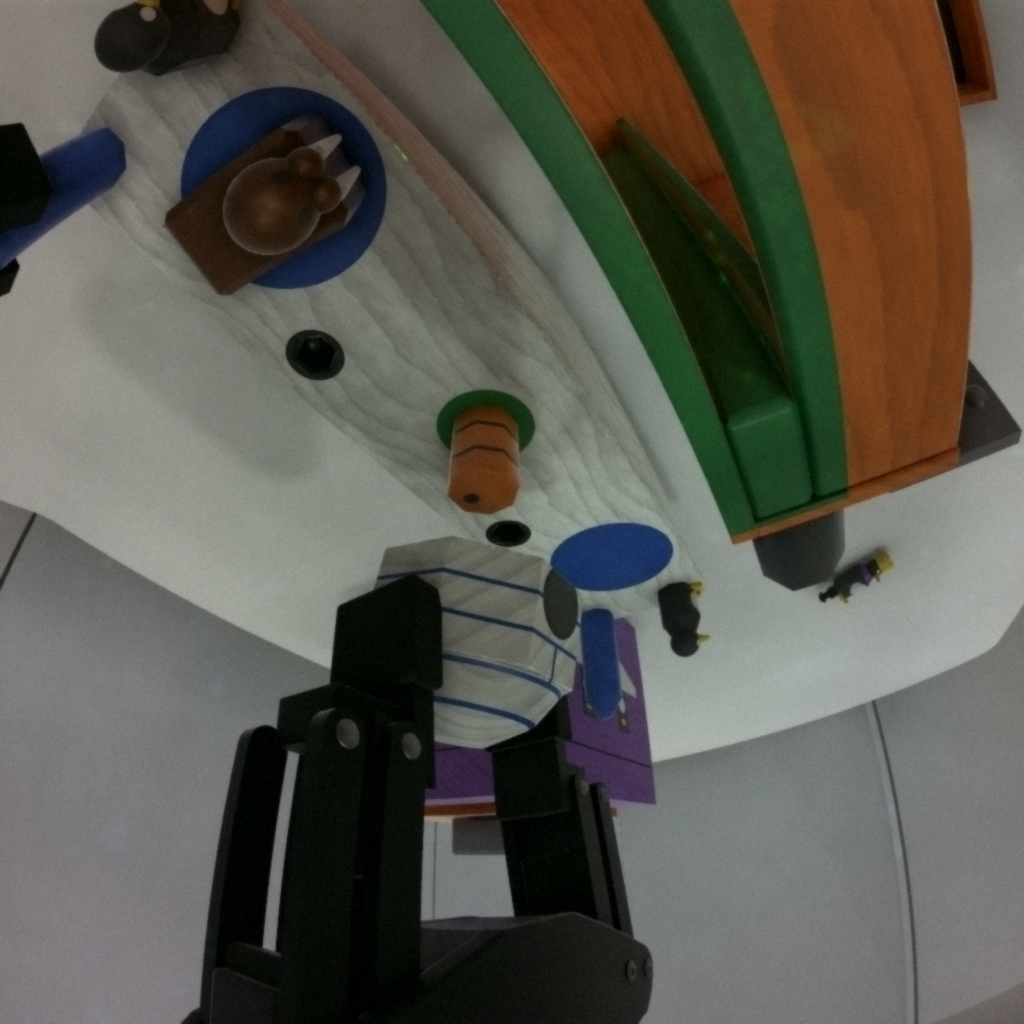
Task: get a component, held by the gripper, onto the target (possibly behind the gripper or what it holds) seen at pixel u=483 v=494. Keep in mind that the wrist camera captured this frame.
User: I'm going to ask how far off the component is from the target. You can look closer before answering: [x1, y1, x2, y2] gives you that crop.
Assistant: [290, 440, 690, 840]
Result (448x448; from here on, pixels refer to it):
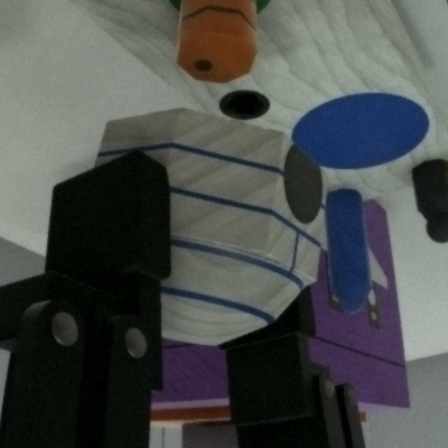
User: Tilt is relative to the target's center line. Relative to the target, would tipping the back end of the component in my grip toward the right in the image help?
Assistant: Yes
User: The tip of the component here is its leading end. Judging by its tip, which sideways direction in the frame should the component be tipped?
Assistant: Left
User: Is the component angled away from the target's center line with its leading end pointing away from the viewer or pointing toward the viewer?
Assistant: toward
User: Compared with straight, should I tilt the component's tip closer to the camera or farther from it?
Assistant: Farther from the camera.
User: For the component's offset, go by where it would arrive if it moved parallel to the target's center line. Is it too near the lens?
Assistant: No
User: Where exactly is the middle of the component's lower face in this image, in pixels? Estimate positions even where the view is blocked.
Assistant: (212, 164)
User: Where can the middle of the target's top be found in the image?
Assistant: (216, 60)
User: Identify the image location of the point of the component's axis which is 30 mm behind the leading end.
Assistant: (179, 332)
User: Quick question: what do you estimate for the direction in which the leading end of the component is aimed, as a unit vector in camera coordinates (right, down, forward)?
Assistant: [0.15, -0.84, 0.52]
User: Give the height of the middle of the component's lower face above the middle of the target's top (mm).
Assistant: 21.1 mm
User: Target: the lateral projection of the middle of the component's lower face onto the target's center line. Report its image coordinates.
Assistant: (214, 154)
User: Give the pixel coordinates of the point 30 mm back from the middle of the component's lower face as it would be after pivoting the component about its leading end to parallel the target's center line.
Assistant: (209, 331)
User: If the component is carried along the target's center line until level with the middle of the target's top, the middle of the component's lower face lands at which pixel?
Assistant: (214, 72)
